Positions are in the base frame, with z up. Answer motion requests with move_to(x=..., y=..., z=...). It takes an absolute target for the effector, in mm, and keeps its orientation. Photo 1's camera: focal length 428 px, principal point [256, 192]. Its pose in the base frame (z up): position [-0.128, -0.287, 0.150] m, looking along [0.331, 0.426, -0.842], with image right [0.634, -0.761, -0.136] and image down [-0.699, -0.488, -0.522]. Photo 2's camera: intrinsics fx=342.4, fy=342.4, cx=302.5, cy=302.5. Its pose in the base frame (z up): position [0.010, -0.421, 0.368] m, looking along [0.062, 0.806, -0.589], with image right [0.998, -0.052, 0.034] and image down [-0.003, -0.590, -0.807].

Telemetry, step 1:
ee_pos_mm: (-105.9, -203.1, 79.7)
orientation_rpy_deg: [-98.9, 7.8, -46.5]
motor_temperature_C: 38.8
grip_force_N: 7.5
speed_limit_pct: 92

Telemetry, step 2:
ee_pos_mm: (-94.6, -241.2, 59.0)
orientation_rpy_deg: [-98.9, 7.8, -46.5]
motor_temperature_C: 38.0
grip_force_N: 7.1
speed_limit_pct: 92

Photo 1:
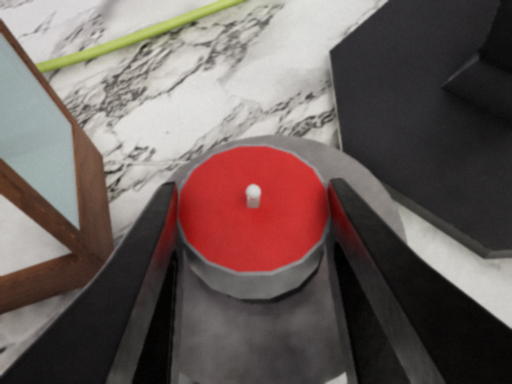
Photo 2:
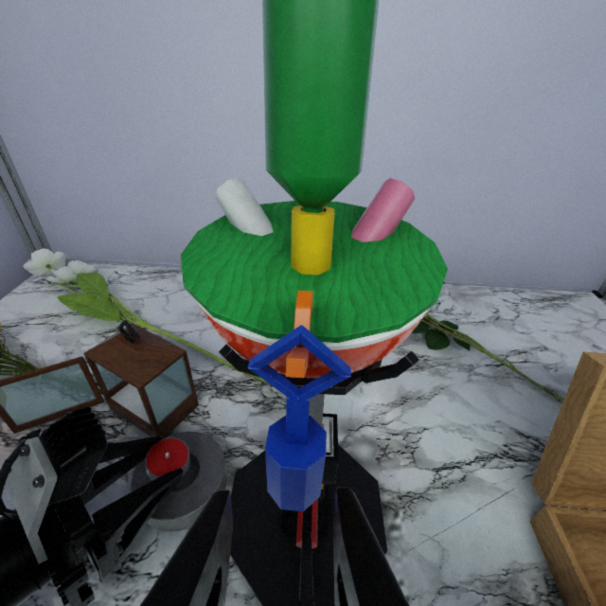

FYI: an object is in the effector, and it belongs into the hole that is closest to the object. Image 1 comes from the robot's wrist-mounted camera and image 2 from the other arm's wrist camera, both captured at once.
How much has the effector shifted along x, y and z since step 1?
(11.3, -38.1, -20.7)
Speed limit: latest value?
92%
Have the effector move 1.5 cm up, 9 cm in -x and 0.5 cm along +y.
move_to(x=-184.6, y=-236.2, z=74.0)
